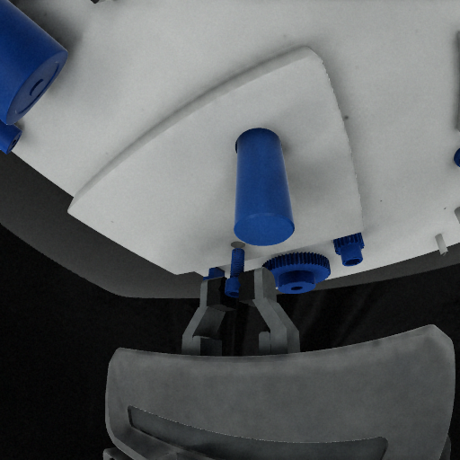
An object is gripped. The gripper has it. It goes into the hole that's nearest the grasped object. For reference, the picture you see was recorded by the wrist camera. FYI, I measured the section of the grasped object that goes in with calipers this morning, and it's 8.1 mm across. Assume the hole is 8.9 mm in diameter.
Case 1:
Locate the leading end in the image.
(238, 251)
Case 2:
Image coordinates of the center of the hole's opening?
(238, 245)
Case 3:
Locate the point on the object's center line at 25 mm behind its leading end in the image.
(236, 288)
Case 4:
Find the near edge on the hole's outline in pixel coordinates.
(238, 241)
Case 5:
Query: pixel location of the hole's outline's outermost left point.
(230, 244)
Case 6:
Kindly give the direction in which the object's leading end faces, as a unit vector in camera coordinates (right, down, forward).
[0.07, -0.82, 0.57]
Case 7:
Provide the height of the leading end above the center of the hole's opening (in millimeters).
2.6 mm
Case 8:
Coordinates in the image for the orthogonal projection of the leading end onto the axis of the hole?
(237, 248)
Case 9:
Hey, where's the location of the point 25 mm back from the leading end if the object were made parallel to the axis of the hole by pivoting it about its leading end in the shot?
(237, 289)
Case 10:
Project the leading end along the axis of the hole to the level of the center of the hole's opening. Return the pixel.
(238, 247)
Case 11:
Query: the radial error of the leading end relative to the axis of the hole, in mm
3.4 mm
